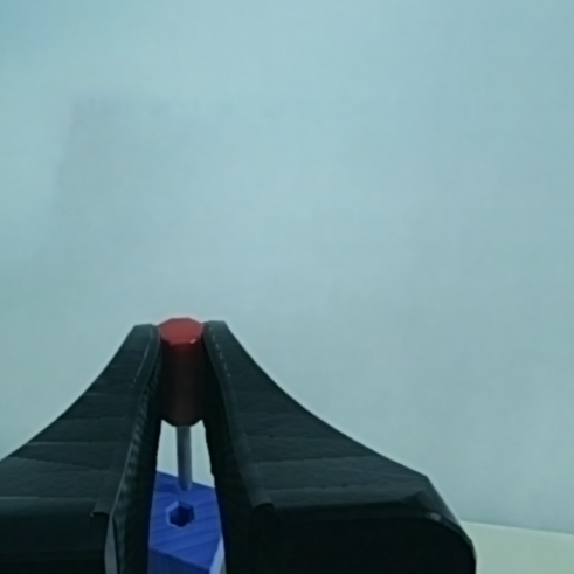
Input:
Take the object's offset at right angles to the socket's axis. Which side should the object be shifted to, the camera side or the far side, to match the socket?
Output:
The camera side, 7 mm.
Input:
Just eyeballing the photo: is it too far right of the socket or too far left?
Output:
It's too far right.
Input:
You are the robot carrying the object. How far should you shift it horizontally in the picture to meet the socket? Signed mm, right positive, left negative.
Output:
-2 mm
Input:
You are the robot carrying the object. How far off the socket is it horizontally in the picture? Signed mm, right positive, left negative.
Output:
+2 mm
